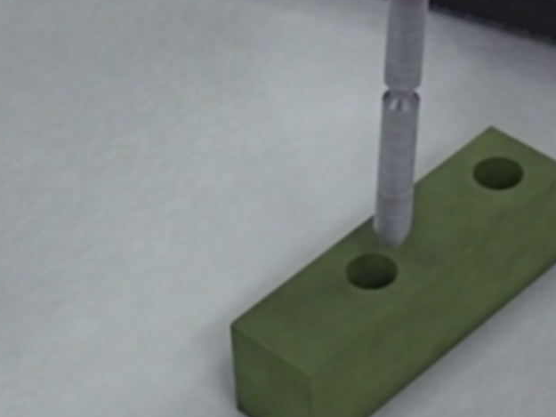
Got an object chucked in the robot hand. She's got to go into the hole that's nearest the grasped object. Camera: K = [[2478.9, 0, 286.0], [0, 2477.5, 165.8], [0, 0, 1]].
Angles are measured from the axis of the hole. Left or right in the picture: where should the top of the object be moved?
Left
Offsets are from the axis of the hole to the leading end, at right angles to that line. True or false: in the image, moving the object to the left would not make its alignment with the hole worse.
True
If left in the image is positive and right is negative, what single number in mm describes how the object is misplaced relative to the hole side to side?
-3.3 mm
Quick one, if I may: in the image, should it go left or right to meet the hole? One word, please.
left
